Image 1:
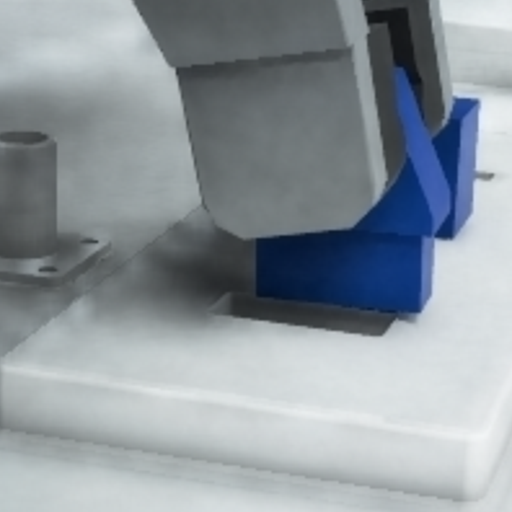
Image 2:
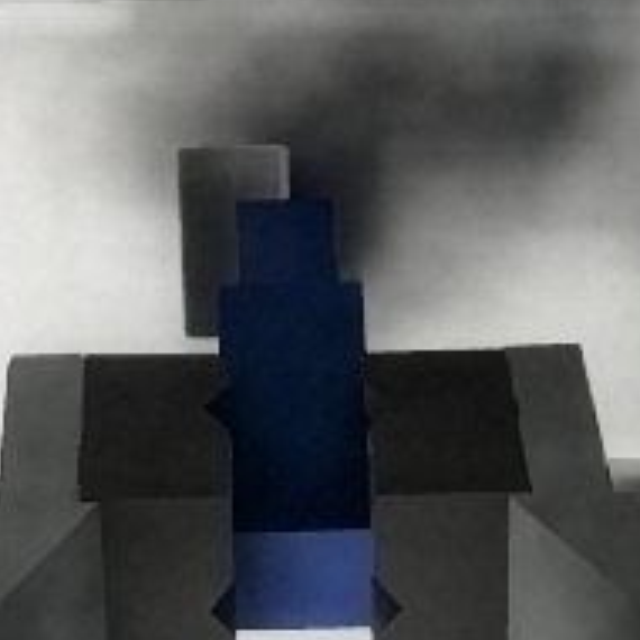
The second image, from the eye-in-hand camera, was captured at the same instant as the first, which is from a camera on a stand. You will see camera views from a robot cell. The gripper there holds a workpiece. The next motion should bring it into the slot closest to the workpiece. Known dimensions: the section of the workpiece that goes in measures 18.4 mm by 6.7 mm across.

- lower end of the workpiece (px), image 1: (344,295)
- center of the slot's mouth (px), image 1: (303,312)
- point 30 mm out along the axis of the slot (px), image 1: (315,41)
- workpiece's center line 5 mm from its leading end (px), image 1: (345,252)
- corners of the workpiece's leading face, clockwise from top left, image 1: (273,277), (432,293), (420,313), (255,296)
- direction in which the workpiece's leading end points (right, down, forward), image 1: [-0.04, 0.95, 0.30]
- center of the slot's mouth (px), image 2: (234,244)
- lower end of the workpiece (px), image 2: (288,292)
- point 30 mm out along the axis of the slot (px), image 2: (253,600)
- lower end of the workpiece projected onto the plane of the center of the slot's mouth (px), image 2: (287,278)
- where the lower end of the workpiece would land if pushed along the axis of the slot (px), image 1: (344,306)
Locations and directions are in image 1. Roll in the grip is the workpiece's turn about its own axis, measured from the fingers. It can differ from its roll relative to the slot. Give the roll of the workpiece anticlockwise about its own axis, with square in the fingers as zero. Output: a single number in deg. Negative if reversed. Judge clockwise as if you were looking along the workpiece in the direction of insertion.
+1
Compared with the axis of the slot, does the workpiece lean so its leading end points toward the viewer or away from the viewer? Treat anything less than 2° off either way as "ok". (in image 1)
ok
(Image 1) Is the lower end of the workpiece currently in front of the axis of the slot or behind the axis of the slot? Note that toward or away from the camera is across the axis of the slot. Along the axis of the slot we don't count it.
behind
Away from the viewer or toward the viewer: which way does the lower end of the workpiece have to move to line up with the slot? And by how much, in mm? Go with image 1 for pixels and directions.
2.6 mm toward
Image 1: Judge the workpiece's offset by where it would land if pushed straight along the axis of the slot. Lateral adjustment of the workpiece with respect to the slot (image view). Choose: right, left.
Left
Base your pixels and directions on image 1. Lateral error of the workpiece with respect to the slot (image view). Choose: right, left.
Right
